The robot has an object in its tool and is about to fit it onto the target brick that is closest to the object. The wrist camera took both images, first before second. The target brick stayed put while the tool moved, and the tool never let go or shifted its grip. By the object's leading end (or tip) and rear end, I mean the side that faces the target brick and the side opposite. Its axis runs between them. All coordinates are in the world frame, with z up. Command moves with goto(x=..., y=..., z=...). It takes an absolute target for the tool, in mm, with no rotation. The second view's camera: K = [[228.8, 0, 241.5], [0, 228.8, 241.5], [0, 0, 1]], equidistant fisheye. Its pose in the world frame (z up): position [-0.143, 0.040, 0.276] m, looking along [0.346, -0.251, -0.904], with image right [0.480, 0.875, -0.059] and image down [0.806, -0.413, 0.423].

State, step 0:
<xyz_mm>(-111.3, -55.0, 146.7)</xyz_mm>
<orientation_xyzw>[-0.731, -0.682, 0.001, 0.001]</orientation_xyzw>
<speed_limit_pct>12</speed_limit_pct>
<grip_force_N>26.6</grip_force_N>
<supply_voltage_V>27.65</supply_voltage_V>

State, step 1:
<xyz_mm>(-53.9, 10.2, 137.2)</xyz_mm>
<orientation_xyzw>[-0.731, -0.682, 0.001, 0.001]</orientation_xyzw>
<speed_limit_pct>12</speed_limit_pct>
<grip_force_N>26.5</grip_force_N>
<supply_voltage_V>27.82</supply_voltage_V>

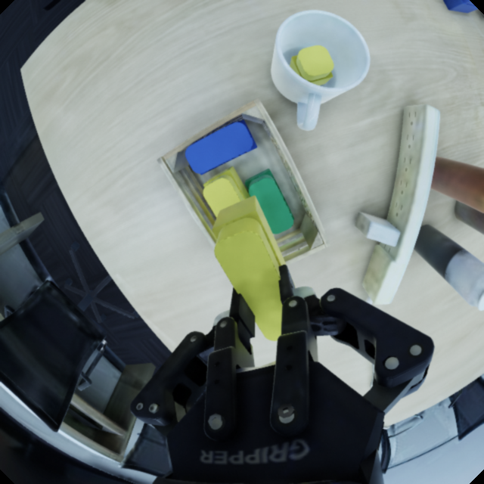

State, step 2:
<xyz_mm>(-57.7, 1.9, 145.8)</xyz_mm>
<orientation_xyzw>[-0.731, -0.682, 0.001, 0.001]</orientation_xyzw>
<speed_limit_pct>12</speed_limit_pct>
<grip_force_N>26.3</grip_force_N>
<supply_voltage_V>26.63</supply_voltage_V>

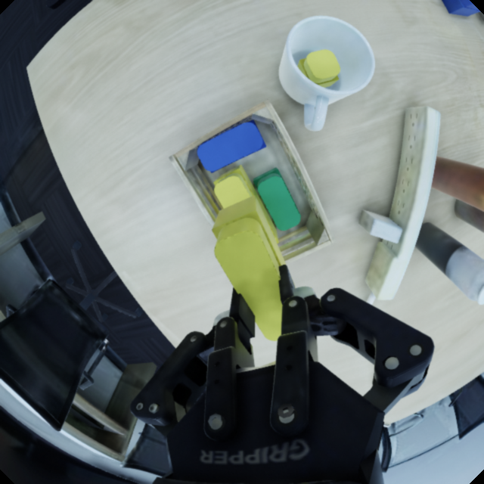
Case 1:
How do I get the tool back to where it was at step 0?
goto(x=-111.3, y=-55.0, z=146.7)

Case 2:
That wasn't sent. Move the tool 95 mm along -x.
goto(x=-152.7, y=1.9, z=145.8)
